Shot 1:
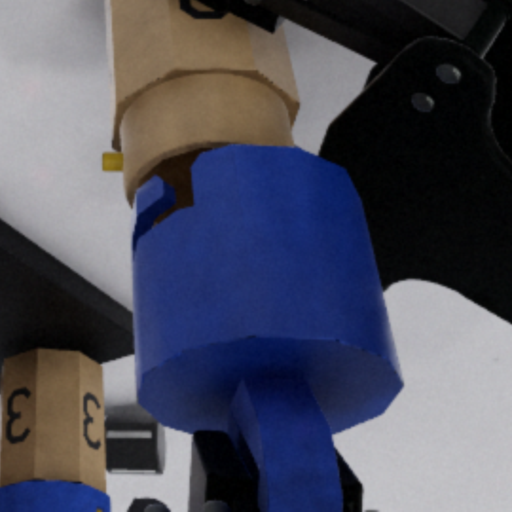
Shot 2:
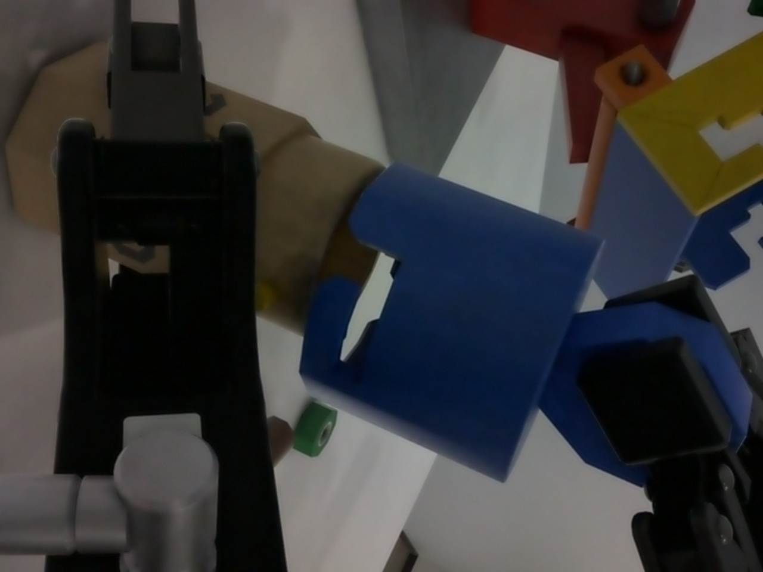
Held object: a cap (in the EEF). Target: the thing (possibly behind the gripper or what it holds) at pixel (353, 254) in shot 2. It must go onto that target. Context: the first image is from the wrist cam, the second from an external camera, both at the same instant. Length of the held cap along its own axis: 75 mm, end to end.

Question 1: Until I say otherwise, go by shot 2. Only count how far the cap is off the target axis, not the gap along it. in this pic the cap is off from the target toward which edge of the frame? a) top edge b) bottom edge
b

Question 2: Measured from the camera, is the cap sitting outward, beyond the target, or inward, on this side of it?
Inward

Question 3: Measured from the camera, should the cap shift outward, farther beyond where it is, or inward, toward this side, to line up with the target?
Outward
